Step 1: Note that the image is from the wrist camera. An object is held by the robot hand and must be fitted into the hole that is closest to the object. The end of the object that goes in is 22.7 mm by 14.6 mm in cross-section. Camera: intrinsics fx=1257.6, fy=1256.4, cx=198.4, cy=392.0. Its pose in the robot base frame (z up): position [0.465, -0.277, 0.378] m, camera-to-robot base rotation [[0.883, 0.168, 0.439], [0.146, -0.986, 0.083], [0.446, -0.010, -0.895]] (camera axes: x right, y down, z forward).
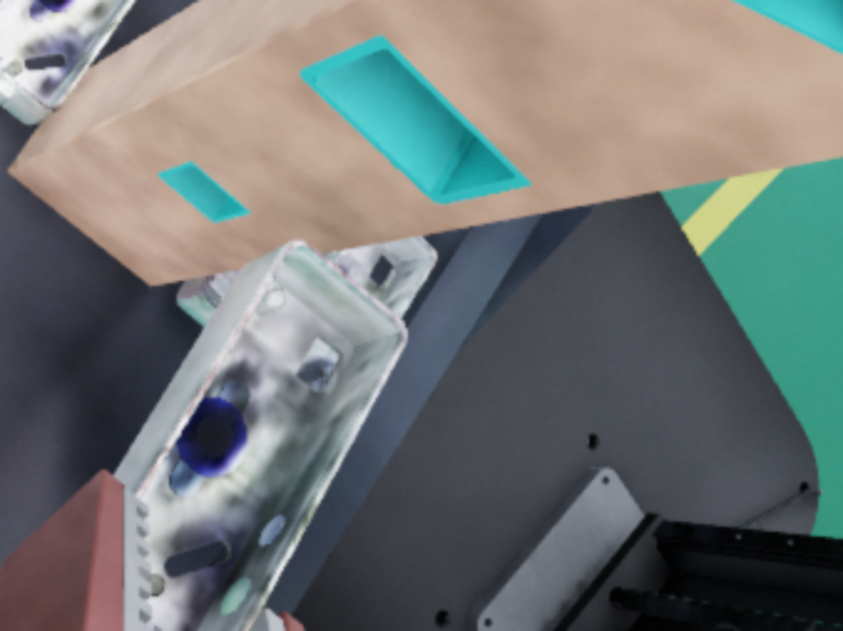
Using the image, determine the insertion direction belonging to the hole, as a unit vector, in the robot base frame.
[0.42, 0.91, 0.00]
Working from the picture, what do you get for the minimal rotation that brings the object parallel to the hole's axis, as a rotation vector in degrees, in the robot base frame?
[4, -2, 2]
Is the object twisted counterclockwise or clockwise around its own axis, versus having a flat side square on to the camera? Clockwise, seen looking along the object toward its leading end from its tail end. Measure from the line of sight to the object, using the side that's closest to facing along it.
clockwise
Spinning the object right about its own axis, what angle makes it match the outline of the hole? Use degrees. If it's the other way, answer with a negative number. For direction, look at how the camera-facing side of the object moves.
+7
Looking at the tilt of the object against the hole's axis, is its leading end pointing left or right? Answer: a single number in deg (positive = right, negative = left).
0
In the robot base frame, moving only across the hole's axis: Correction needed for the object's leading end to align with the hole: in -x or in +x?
-x
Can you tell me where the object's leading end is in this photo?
[333, 286]
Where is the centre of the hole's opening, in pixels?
[411, 127]
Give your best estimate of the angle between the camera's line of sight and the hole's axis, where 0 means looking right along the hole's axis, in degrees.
60
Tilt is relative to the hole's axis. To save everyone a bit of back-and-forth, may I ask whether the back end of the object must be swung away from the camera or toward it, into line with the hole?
Away
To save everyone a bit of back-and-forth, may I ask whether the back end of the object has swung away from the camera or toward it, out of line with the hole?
Toward
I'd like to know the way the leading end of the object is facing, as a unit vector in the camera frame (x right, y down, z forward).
[0.49, -0.80, 0.34]
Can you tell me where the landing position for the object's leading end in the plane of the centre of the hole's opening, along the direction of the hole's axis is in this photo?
[398, 176]
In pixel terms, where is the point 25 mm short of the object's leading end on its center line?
[251, 427]
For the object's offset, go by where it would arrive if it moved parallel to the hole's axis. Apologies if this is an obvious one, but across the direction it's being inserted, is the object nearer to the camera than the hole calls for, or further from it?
further
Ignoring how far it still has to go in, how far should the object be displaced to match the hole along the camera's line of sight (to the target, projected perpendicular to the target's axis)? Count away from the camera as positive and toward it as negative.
-14 mm
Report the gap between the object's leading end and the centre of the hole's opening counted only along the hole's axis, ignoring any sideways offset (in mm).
20
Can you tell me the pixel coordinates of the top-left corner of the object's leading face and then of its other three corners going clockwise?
[258, 255], [305, 231], [411, 317], [358, 335]
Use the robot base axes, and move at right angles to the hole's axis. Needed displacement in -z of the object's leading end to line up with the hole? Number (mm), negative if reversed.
-12
